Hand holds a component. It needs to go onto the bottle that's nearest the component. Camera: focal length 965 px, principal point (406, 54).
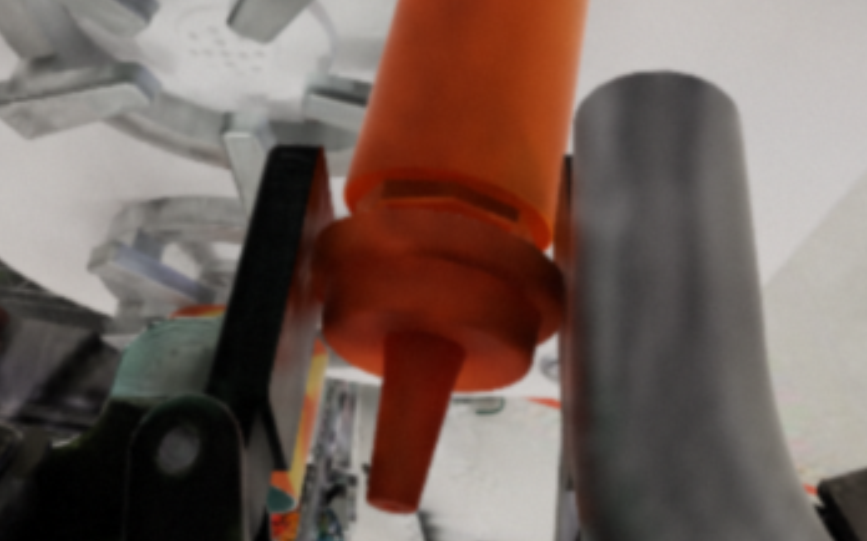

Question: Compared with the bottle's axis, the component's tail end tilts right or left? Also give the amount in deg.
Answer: 1° right
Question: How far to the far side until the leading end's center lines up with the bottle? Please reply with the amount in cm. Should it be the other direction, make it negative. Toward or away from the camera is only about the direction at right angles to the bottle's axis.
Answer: +1.82
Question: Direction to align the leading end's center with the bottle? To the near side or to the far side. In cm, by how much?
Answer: 1.82 cm to the far side
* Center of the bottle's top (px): (441, 242)
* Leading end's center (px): (438, 269)
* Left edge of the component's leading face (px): (312, 250)
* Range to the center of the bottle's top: 15.8 cm
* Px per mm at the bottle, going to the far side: 2.9
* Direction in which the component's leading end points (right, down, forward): [0.15, -0.77, 0.62]
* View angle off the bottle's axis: 63°
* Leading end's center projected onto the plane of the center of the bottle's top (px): (450, 185)
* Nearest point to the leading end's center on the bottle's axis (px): (429, 321)
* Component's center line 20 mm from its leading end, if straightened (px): (415, 416)
